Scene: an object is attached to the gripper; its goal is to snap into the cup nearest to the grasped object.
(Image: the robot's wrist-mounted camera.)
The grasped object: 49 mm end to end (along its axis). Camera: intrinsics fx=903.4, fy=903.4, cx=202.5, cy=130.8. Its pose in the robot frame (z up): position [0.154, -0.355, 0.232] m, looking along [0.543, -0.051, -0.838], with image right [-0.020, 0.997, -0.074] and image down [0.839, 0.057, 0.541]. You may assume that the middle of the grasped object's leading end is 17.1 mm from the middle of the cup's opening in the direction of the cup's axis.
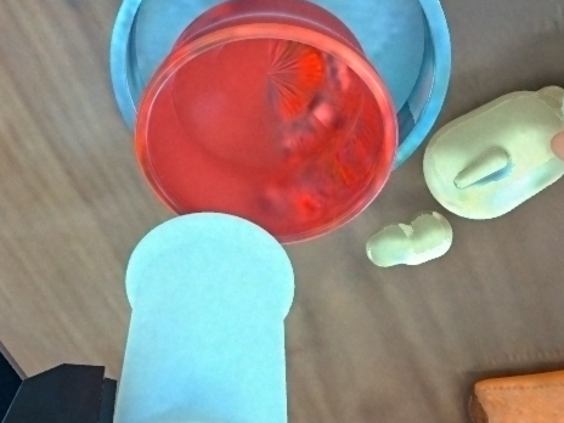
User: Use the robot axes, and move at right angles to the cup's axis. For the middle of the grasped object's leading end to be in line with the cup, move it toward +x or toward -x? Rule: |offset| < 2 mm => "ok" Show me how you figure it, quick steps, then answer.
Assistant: Move to the right ≈ 8.1 mm, along [0.01, 1.00, 0.00]
Move away from the viewer ≈ -17.6 mm, along [1.00, -0.01, 0.00]
x: 8.1 × 0.01 + -17.6 × 1.0 = -17.5 mm
Final answer: -x
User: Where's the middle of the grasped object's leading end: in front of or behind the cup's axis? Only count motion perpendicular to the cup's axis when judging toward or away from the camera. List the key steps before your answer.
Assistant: Leading end at (210,280), cup at (264,146)
Gap along the axis ≈ 17.1 mm
Pushed straight in, it lands at (216,219)
Its miss has a component of 76.8 px away from the viewer
Scale that way ≈ 4.36 px/mm
Offset = 76.8 / 4.36 = 17.6 mm
Final answer: Behind
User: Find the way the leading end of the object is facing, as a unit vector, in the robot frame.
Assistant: [0.07, -0.02, -1.00]
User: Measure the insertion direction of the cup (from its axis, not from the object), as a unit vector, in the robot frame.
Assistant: [0.00, 0.00, -1.00]
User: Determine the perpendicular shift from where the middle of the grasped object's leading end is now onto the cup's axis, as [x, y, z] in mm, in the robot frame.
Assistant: [-17.5, 8.3, 0.0]
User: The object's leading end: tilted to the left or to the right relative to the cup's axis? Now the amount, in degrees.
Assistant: 1° left
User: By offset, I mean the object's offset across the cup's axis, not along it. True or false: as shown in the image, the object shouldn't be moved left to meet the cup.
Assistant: True
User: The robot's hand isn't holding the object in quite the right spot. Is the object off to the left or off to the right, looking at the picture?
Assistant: It's off to the left.
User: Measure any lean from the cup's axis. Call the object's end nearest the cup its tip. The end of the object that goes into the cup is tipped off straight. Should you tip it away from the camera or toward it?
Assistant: toward
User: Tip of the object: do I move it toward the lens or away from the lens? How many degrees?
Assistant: Toward the lens, 4°
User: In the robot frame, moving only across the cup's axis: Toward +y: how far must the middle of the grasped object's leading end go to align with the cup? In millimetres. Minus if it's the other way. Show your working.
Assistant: Move to the right ≈ 8.1 mm, along [0.01, 1.00, 0.00]
Move away from the viewer ≈ -17.6 mm, along [1.00, -0.01, 0.00]
y: 8.1 × 1.0 + -17.6 × -0.01 = 8.3 mm
Final answer: 8.3
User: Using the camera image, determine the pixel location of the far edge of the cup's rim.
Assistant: (257,238)
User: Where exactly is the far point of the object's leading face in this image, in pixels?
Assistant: (206,344)
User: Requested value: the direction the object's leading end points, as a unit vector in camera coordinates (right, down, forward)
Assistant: [0.05, -0.48, 0.88]
